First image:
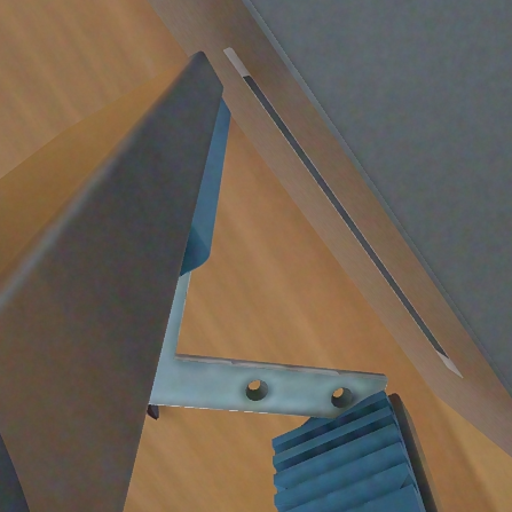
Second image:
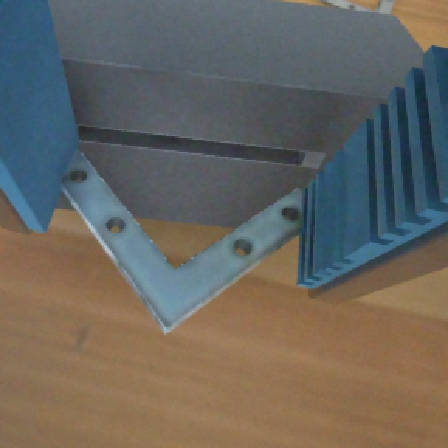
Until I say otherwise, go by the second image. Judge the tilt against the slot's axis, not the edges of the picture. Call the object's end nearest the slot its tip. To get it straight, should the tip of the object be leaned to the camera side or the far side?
Lean it 3° to the far side.
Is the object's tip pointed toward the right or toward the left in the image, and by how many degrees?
Toward the right, 3°
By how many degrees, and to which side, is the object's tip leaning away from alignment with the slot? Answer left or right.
3 degrees, right
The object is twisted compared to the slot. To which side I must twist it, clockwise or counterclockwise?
Counterclockwise
